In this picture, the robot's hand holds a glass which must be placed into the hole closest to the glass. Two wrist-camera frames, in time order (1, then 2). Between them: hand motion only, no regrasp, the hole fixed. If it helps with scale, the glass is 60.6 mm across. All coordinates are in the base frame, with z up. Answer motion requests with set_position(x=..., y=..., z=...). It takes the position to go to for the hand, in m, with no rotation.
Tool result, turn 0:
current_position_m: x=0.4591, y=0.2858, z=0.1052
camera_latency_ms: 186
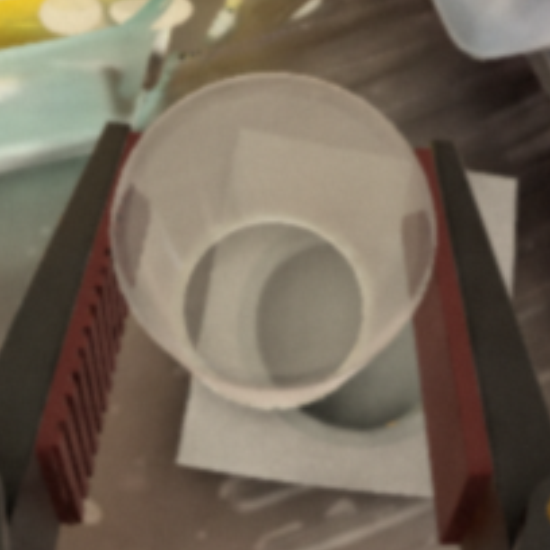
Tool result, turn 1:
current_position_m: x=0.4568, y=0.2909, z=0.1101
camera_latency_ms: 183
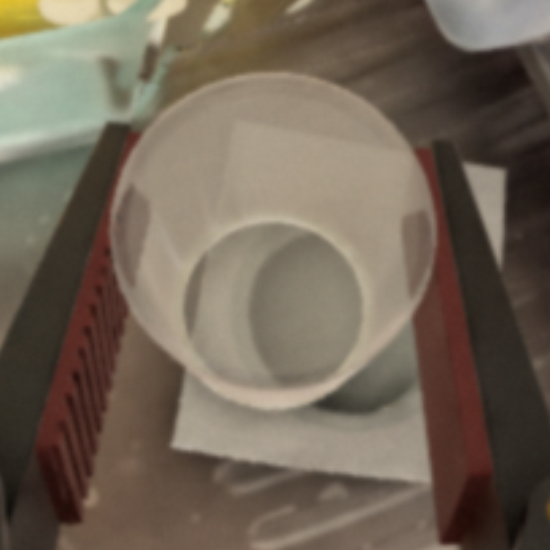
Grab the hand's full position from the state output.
x=0.4568, y=0.2909, z=0.1101
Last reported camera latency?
183 ms
